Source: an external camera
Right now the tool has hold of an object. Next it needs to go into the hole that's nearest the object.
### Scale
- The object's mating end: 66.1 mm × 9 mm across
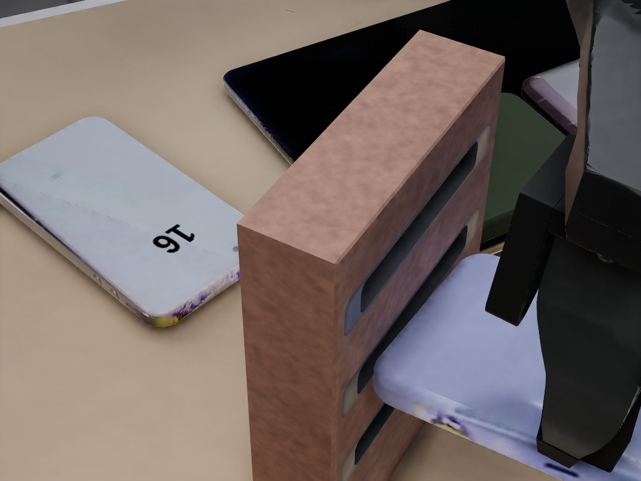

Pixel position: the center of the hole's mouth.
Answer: [415, 304]
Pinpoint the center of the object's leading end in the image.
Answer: [419, 315]
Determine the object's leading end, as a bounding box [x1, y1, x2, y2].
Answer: [368, 255, 463, 382]
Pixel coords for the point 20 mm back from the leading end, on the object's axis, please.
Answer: [484, 340]
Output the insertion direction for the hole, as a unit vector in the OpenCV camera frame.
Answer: [-0.86, -0.35, 0.37]
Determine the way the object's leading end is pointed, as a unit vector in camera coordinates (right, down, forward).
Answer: [-0.85, -0.32, 0.41]
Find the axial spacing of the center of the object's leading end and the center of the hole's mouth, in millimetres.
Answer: 2
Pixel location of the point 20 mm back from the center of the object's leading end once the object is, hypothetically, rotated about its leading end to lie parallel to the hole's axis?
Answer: [484, 342]
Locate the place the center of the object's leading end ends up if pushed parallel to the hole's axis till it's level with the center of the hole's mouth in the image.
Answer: [413, 312]
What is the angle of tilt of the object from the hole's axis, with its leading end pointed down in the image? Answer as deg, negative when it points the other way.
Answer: 1
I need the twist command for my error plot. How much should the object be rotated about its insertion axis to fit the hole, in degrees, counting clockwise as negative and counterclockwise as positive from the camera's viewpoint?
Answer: 6°
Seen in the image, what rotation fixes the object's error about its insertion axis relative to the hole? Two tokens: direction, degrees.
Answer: anticlockwise 6
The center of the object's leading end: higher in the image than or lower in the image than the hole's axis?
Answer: Lower
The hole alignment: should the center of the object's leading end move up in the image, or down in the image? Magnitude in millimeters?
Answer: 2 mm up
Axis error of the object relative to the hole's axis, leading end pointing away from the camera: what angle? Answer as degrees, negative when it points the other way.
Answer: 3
